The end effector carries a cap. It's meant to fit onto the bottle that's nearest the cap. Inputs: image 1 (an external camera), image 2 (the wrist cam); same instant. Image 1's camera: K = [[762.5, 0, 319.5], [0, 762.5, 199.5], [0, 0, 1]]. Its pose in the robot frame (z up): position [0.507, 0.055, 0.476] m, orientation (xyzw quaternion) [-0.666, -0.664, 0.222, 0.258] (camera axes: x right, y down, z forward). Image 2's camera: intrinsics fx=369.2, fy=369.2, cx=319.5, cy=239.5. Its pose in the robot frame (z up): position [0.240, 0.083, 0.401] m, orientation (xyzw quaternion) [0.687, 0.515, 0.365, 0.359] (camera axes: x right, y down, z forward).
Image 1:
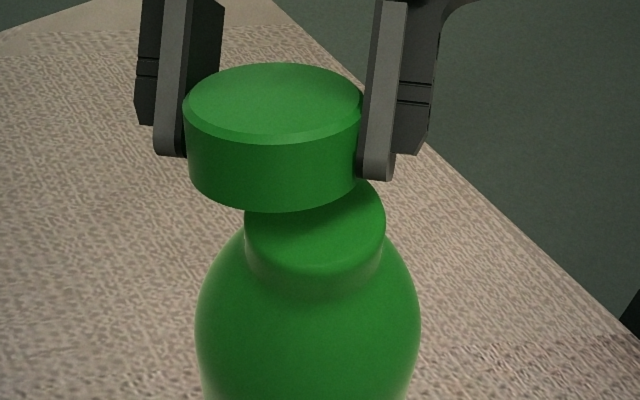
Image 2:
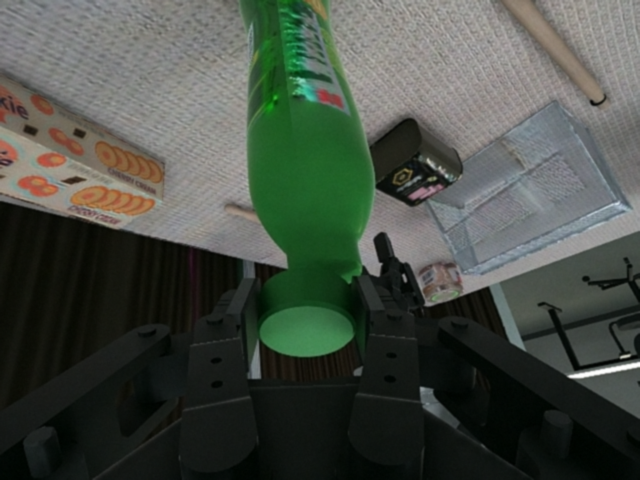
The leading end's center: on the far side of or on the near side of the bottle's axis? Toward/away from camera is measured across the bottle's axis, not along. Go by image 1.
far side
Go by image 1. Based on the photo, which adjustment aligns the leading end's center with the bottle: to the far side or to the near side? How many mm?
near side, 5 mm
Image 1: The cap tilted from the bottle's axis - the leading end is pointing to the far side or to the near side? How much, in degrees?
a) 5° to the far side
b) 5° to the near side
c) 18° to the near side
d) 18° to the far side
c
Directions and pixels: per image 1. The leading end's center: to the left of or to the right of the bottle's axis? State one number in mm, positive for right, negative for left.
-9
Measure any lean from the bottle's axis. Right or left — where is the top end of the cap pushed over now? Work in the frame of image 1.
It is pushed over to the left.
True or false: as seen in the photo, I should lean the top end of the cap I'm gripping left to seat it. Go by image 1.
False
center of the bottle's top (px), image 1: [315, 211]
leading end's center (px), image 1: [276, 164]
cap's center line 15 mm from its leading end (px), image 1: [274, 105]
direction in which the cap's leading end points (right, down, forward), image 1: [-0.01, 0.84, 0.54]
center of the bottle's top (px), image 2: [326, 277]
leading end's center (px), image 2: [306, 298]
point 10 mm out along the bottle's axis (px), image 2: [329, 297]
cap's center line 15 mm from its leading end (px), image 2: [306, 328]
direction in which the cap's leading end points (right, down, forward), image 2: [-0.03, -0.70, 0.72]
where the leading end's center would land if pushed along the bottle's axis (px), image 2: [303, 276]
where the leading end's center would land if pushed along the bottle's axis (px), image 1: [276, 192]
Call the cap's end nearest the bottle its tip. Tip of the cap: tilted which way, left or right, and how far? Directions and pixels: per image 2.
5° to the right
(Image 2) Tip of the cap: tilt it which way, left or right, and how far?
5° to the left
